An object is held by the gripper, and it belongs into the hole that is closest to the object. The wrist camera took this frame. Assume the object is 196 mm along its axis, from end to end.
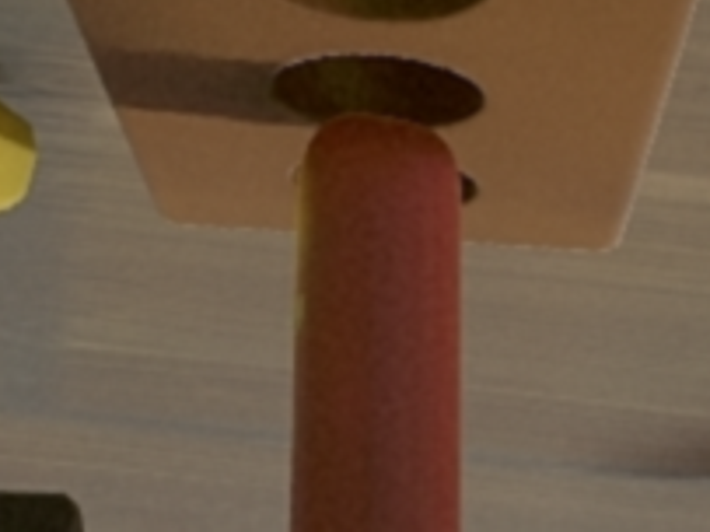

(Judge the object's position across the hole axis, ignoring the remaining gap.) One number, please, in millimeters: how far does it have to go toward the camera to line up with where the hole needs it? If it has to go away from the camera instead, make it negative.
+2.1 mm

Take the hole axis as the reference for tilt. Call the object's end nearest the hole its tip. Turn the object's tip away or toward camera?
toward

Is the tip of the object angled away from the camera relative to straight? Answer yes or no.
yes
